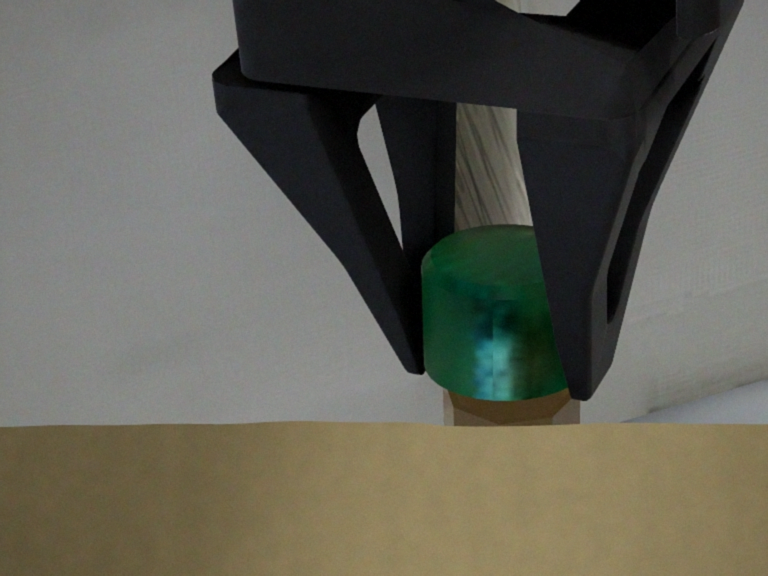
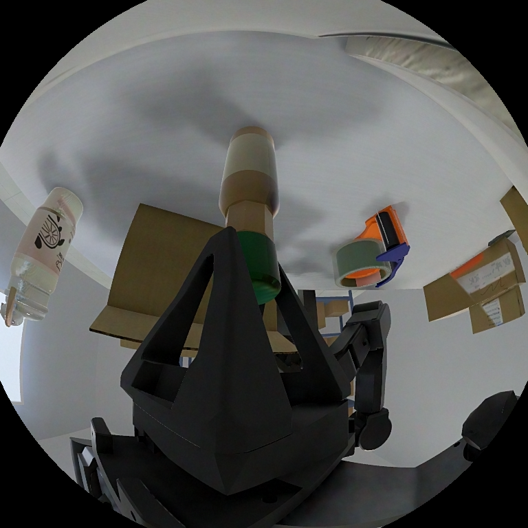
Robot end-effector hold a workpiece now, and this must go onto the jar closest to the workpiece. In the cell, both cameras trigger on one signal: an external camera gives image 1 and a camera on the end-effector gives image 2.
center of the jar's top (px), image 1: (511,382)
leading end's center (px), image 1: (506,361)
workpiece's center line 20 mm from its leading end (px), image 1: (503,267)
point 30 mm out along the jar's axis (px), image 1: (509,253)
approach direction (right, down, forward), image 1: [0.04, 0.82, 0.57]
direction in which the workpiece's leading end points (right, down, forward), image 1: [0.05, 0.90, 0.43]
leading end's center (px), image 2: (245,252)
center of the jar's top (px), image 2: (247,244)
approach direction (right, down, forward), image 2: [0.00, -0.90, 0.44]
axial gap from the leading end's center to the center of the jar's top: 5.1 mm
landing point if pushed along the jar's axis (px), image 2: (246,244)
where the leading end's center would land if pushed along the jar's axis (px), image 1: (506,382)
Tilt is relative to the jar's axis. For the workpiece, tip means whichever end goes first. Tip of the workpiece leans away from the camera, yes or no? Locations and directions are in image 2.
Yes
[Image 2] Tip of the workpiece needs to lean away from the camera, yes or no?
No
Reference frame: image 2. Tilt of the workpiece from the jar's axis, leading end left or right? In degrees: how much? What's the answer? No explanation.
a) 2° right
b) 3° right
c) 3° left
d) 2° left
c
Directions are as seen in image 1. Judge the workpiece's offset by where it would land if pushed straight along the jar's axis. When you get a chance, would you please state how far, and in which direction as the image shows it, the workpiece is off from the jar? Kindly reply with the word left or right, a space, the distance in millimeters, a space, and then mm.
left 0.9 mm
